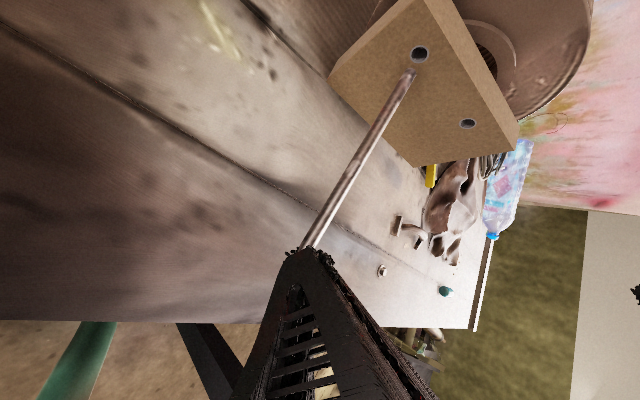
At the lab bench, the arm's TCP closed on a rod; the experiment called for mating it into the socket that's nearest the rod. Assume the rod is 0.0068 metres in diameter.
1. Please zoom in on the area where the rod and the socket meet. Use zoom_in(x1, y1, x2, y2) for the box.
zoom_in(380, 20, 480, 120)
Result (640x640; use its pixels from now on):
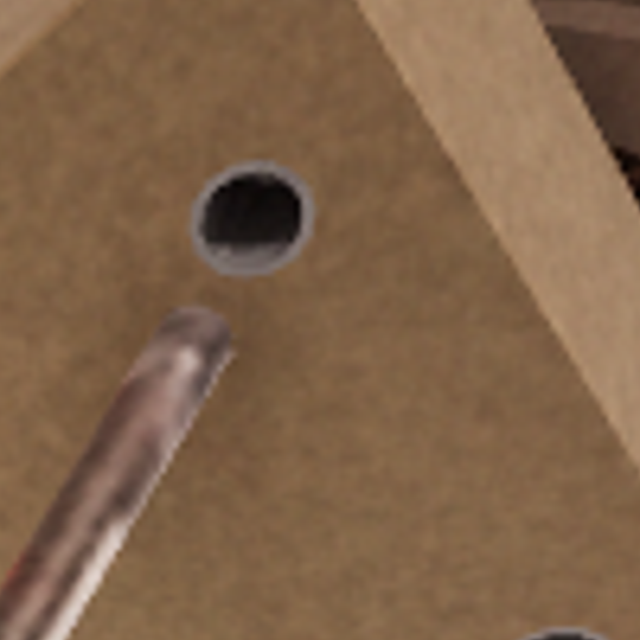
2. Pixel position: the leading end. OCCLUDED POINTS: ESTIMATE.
[193, 341]
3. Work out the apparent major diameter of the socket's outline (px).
106 px
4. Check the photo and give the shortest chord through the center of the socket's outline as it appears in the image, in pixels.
91 px
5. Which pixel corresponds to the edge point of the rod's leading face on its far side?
[180, 373]
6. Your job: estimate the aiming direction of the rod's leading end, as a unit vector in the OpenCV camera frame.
[0.51, -0.84, 0.20]
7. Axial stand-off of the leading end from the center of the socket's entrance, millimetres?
10.3 mm
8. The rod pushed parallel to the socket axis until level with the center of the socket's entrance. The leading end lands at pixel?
[228, 257]
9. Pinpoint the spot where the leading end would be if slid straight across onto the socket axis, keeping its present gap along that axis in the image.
[215, 307]
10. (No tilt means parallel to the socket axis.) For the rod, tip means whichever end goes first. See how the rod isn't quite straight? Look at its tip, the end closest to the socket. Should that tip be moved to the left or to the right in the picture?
Left
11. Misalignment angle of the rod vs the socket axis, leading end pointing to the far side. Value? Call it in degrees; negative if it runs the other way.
-3
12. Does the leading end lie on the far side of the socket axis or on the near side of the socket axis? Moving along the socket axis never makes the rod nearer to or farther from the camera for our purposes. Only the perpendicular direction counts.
far side
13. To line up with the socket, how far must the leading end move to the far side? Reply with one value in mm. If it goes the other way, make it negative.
-3.5
